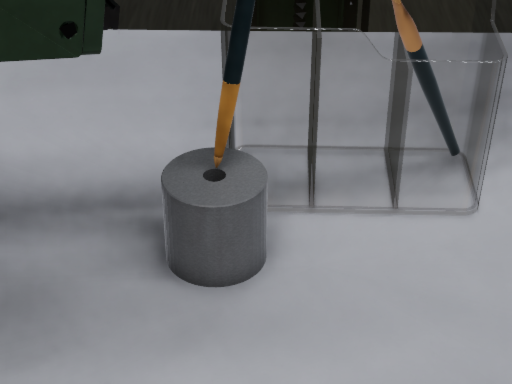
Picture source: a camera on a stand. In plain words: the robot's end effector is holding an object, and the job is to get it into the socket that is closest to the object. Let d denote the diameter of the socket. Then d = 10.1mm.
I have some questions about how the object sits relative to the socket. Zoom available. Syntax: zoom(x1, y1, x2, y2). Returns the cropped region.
zoom(160, 100, 260, 200)
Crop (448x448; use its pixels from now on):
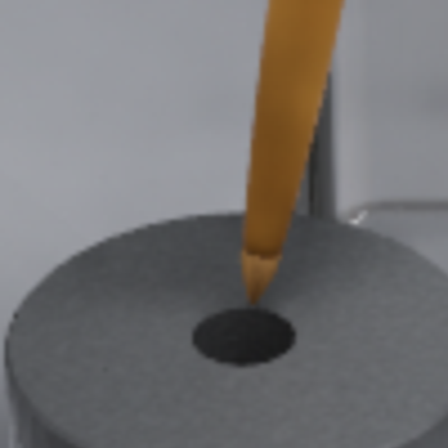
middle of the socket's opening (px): x=243, y=336
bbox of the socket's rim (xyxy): [192, 308, 295, 365]
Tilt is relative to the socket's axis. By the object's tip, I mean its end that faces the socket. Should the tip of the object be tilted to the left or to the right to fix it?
The tip should be tilted to the right.
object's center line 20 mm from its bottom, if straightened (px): x=247, y=131
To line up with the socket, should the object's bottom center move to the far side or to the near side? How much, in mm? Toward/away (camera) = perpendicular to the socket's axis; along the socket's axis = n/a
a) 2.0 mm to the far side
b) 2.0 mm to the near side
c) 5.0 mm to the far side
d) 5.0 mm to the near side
d
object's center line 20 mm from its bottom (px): x=284, y=125
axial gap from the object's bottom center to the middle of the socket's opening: 0.3 mm
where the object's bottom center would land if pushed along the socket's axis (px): x=252, y=308
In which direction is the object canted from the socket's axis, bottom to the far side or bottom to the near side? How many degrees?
5° to the near side
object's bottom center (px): x=252, y=305
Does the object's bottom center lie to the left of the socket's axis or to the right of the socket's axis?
right
